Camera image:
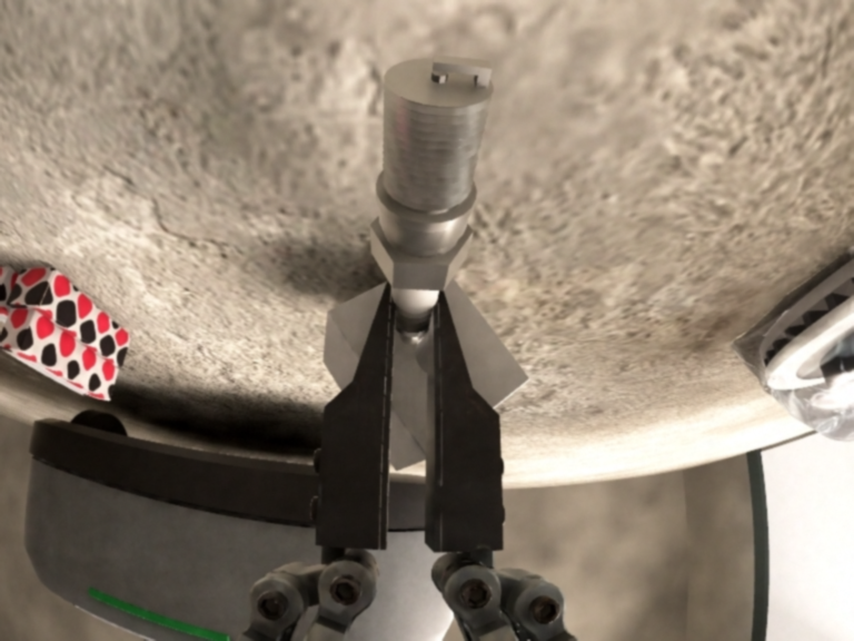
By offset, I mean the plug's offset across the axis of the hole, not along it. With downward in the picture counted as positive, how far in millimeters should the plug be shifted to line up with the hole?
-1.8 mm
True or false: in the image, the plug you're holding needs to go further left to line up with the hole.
False
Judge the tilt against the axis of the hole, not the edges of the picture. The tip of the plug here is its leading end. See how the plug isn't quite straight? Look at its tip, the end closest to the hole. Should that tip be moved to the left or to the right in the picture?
Left
